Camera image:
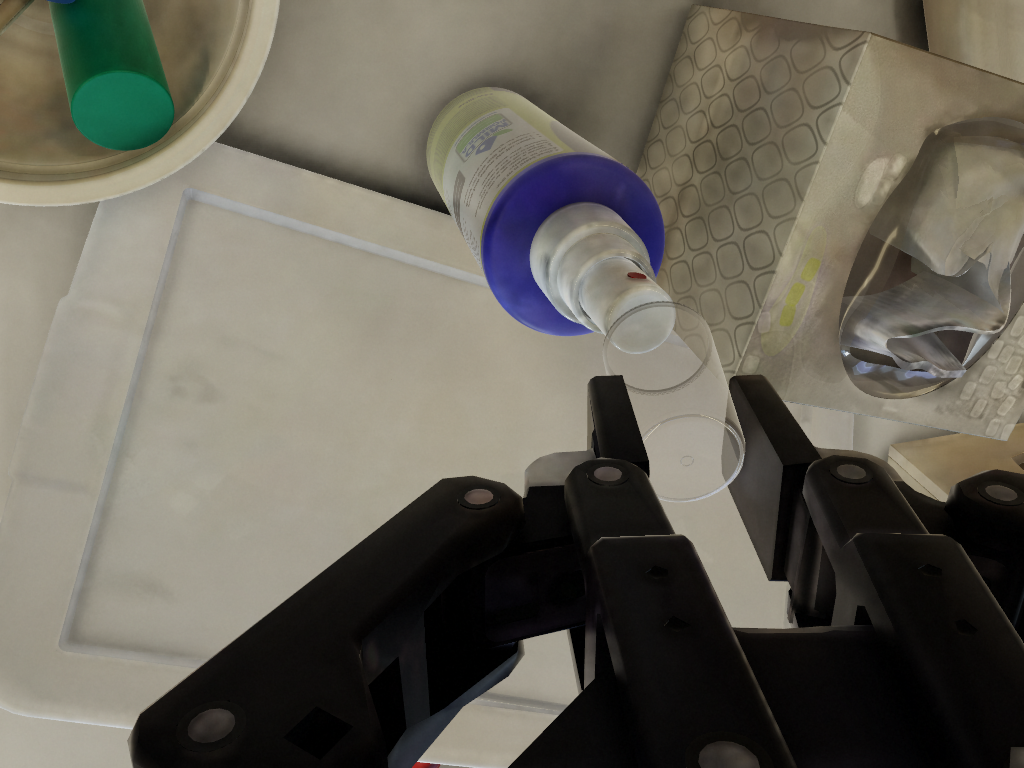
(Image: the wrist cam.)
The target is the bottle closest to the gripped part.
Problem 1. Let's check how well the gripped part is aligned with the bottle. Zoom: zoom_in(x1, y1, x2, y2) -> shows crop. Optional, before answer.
zoom_in(560, 220, 860, 520)
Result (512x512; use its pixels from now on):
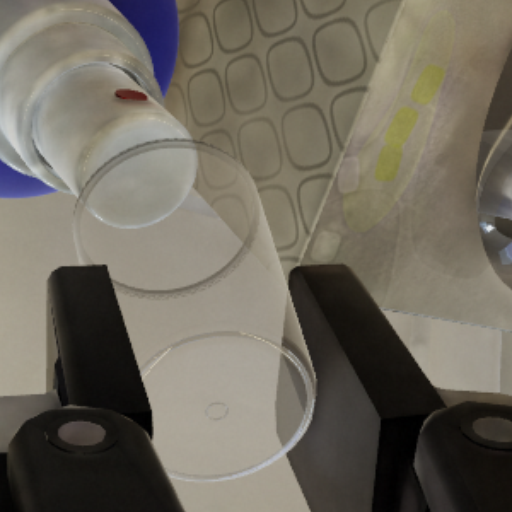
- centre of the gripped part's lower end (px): (165, 219)
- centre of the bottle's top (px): (139, 173)
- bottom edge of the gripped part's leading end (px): (157, 296)
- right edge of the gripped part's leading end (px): (258, 221)
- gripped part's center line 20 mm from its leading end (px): (191, 315)
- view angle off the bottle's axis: 29°
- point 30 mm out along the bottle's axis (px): (229, 272)
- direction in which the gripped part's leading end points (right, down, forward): [-0.01, -0.57, 0.82]
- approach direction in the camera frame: [-0.20, -0.42, 0.88]
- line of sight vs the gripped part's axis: 34°
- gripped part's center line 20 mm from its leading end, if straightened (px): (227, 289)
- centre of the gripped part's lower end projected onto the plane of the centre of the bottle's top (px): (143, 194)
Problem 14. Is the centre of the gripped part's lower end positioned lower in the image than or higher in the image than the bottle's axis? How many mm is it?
3.0 mm lower
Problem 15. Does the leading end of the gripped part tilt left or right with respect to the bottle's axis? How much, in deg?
11° right
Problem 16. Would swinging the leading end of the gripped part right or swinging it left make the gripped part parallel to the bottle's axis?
left
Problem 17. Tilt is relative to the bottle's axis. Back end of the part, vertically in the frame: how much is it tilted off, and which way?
9°, down
